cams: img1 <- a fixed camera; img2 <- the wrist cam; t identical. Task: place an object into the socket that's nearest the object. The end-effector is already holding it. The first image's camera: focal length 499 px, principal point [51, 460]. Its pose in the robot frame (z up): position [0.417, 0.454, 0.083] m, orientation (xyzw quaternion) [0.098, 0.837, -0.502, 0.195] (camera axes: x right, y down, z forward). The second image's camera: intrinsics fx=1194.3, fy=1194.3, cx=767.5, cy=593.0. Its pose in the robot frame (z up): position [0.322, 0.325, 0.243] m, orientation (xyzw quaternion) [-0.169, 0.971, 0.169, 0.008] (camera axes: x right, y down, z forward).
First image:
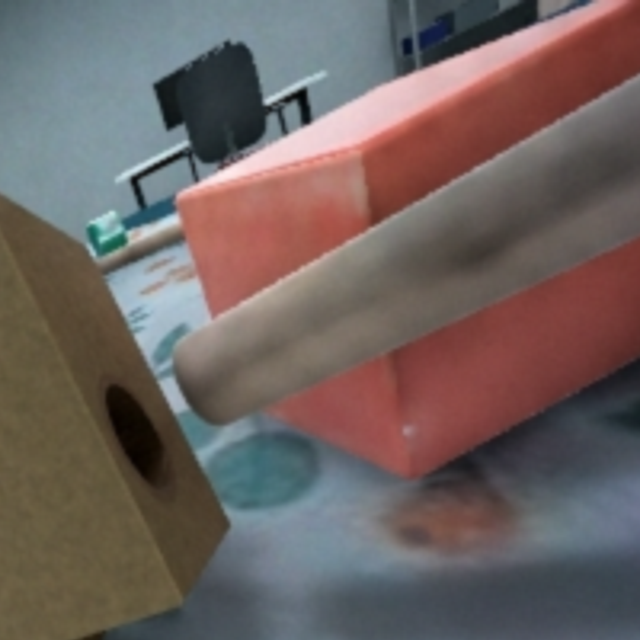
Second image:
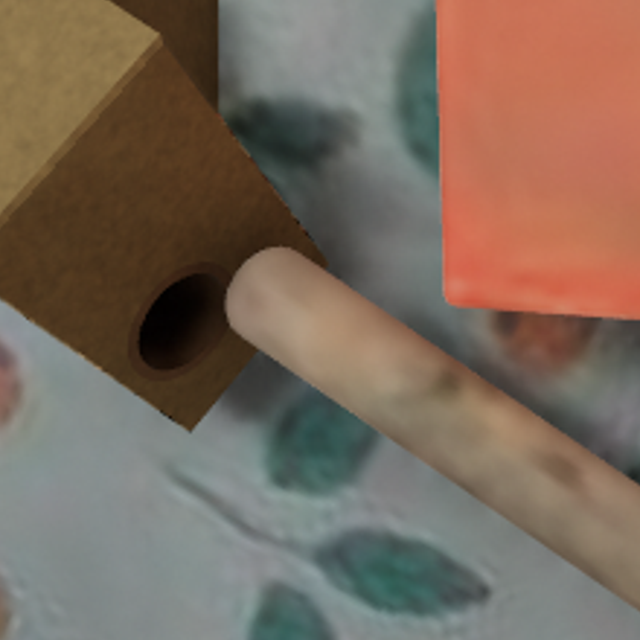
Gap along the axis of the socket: 6.6 mm
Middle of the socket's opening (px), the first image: [139, 436]
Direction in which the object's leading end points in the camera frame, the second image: [-0.82, -0.56, 0.07]
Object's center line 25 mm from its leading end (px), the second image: [369, 362]
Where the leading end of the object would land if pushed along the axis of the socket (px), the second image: [217, 258]

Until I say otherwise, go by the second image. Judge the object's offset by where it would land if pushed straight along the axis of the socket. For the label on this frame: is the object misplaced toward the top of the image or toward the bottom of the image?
Top

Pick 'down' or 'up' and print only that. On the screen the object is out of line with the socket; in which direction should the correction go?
down

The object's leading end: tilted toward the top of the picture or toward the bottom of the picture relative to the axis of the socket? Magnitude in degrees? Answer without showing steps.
Up, 0.4 deg
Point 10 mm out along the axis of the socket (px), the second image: [230, 354]
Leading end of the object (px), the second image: [248, 279]

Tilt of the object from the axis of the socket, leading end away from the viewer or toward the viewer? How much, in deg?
Toward, 1.5 deg

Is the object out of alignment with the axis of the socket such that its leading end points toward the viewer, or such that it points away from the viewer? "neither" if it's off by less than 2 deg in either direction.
neither
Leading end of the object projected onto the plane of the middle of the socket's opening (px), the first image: [149, 410]
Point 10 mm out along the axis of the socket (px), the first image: [197, 406]
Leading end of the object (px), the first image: [182, 392]
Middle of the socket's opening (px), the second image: [184, 322]

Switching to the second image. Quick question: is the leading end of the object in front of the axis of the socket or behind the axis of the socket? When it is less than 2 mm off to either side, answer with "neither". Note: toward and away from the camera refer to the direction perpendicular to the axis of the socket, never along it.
In front

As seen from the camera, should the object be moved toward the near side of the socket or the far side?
far
